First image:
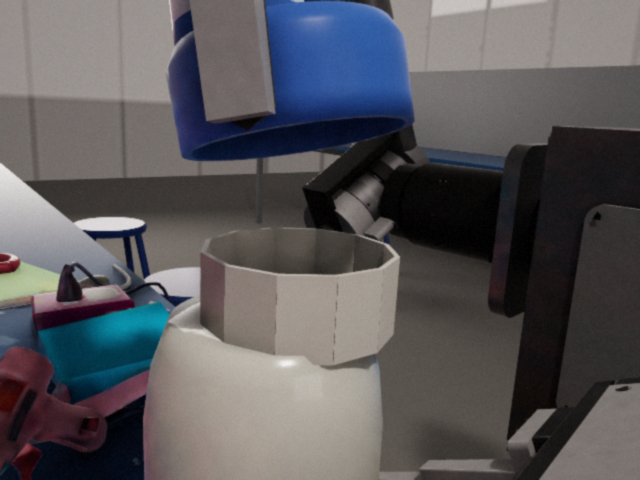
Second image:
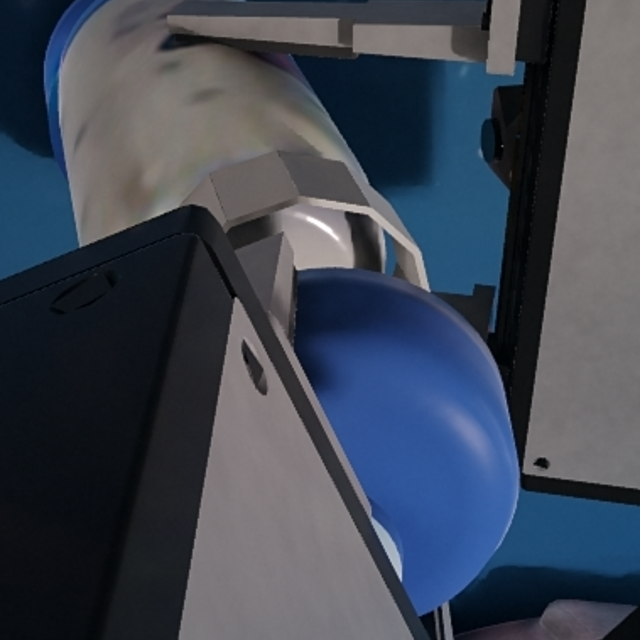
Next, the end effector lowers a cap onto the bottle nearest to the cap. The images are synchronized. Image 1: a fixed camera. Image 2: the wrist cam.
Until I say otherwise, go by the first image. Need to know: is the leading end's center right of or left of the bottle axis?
Left
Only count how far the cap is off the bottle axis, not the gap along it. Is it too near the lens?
Yes
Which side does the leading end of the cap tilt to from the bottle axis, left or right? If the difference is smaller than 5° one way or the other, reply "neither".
Right
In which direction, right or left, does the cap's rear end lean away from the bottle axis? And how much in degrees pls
Left, 11°
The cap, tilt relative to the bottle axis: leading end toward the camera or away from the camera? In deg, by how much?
Toward, 11°
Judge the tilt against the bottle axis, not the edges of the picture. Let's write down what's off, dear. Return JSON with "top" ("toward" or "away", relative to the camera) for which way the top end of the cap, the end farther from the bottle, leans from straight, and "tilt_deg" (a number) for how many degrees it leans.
{"top": "away", "tilt_deg": 11}
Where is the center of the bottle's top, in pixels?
(300, 247)
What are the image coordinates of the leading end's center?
(298, 141)
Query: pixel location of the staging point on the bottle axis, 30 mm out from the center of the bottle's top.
(304, 136)
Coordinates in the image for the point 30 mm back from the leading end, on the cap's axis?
(280, 24)
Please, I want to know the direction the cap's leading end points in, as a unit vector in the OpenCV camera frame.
[0.15, 0.99, 0.05]
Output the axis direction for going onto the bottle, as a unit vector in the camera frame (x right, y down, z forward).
[-0.05, 0.97, 0.23]
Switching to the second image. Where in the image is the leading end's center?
(335, 418)
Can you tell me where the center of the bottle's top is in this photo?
(300, 326)
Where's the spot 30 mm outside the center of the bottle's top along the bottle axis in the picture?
(336, 411)
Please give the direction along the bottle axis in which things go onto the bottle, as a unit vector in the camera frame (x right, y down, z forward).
[-0.23, -0.57, 0.79]
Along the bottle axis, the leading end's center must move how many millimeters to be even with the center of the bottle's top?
29 mm
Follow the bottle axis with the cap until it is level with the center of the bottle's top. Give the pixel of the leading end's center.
(301, 336)
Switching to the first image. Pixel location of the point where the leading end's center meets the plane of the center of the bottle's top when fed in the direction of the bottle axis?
(294, 249)
